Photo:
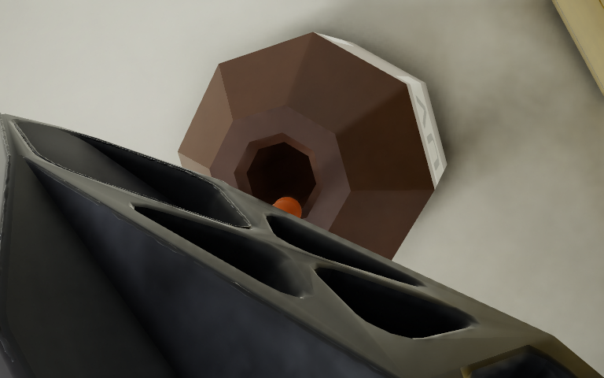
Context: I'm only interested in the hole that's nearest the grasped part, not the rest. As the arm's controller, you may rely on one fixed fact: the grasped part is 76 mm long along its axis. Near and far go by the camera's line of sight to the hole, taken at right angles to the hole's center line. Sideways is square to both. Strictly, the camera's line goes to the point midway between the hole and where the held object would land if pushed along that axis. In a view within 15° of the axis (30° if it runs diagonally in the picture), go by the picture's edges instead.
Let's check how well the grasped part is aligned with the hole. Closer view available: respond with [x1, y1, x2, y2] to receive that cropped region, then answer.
[210, 80, 420, 290]
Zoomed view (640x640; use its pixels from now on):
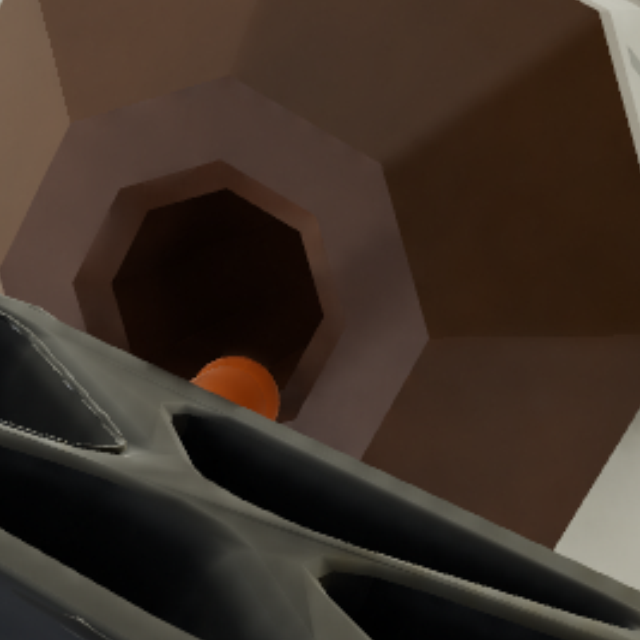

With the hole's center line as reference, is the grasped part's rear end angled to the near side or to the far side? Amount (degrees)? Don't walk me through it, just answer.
0.0°

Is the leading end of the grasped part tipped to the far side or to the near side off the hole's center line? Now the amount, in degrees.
0.0°

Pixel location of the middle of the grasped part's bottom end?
(247, 392)

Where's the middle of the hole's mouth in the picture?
(207, 303)

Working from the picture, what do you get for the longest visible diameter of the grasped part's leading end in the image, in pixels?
83

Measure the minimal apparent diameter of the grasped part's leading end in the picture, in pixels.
77

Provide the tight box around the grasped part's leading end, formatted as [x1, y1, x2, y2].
[208, 351, 287, 433]

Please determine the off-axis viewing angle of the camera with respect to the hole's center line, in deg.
20.3

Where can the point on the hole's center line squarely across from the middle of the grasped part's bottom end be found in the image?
(203, 305)

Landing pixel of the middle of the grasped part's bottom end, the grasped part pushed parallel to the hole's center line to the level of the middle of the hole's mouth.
(251, 390)
